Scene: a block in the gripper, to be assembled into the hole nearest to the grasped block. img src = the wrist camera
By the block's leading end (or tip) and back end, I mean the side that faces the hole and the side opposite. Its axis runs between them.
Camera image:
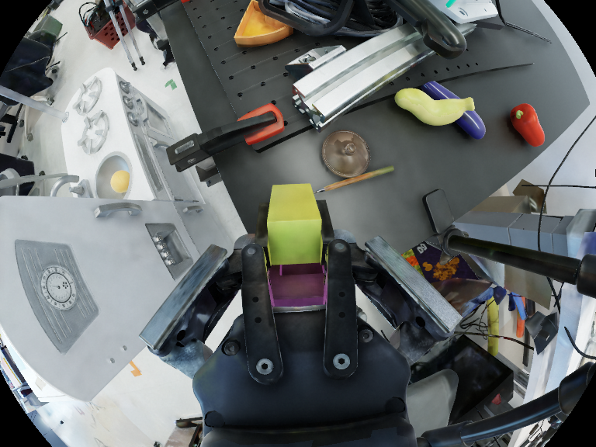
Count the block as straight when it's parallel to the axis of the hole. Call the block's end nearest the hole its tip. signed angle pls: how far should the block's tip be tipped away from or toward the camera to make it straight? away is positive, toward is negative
+6°

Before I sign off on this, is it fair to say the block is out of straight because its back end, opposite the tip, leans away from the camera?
Yes

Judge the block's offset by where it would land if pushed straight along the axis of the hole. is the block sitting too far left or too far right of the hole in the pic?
too far left
